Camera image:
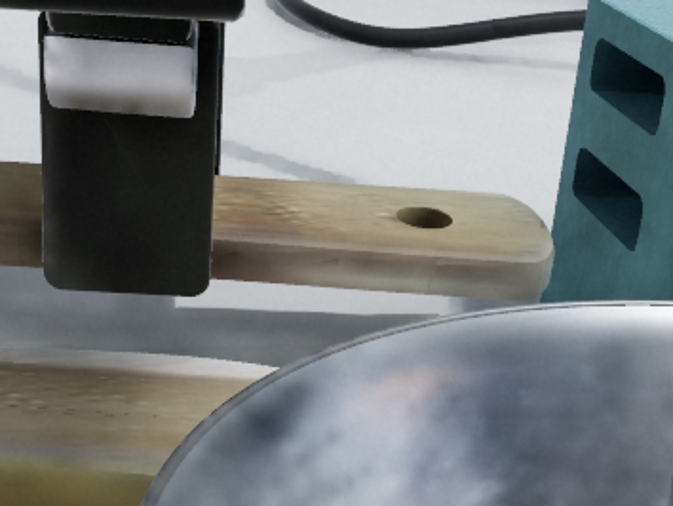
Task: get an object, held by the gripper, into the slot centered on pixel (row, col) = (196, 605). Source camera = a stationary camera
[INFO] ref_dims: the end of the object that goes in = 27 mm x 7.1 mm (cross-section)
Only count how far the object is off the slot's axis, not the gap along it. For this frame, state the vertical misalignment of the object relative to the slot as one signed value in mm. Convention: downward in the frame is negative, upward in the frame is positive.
-7.7 mm

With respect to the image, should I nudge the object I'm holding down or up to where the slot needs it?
up

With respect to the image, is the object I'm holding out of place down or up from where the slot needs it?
down

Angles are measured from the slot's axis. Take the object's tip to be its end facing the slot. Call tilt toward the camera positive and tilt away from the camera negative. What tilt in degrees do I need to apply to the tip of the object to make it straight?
-5°

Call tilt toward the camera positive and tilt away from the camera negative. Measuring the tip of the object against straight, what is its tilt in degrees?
+5°

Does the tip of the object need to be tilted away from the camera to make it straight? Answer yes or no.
yes

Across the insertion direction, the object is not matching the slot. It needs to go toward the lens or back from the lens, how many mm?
Toward the lens, 2.5 mm.

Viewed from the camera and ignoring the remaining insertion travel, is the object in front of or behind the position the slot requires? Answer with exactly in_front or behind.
behind

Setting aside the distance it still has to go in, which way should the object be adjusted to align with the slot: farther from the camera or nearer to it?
Nearer
